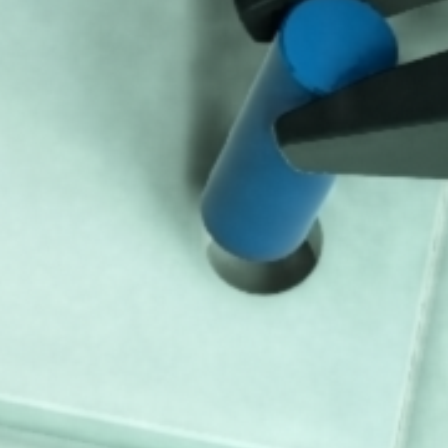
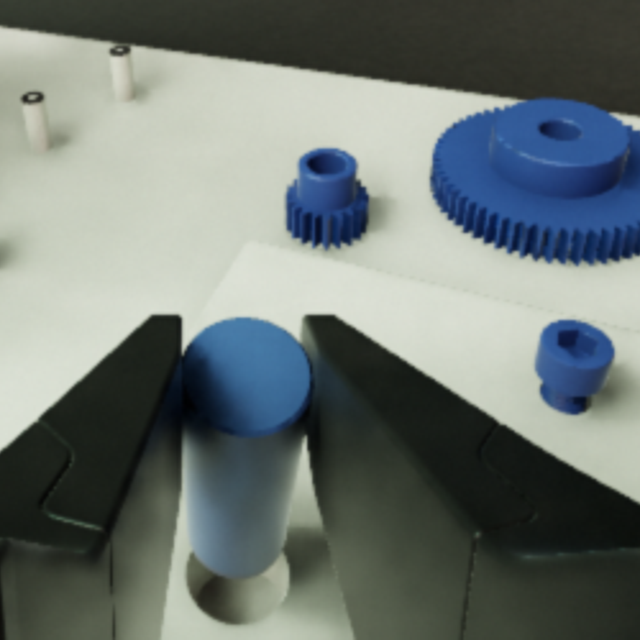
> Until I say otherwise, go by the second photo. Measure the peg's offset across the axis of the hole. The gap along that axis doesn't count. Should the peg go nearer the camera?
Yes
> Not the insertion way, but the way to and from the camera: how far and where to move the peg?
1.5 mm closer to the camera
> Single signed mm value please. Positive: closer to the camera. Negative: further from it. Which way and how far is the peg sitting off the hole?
-1.5
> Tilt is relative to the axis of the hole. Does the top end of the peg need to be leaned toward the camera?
No
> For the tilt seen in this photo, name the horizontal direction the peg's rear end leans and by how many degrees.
Right, 3°
